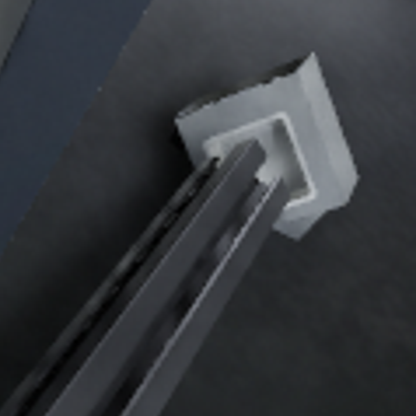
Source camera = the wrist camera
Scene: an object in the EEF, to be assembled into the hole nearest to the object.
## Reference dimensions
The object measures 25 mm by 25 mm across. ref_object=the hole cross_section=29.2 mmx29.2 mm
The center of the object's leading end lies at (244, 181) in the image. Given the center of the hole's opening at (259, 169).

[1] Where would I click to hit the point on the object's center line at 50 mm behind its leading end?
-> (192, 254)
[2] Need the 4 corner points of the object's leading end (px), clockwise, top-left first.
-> (196, 165), (254, 135), (293, 197), (234, 223)
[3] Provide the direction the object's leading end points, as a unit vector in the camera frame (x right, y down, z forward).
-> [0.39, -0.57, 0.72]
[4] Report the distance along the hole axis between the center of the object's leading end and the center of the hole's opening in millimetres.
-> Hard to tell at this size: about 0 to 24 mm. A closer look would settle it.
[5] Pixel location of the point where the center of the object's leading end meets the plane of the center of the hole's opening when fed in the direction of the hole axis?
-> (254, 168)
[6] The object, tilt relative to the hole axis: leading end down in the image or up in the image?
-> Up
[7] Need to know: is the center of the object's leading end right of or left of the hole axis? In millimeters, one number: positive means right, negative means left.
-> -1.9
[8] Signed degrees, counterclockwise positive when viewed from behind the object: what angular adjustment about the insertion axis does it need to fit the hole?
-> -8.7
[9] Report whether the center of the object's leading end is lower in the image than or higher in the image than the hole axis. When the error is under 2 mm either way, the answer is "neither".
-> neither
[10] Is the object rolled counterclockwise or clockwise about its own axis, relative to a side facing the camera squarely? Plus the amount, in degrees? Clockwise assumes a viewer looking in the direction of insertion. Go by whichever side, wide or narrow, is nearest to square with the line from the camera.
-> Clockwise, 25.3°
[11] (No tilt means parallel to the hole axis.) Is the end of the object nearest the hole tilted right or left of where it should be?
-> right
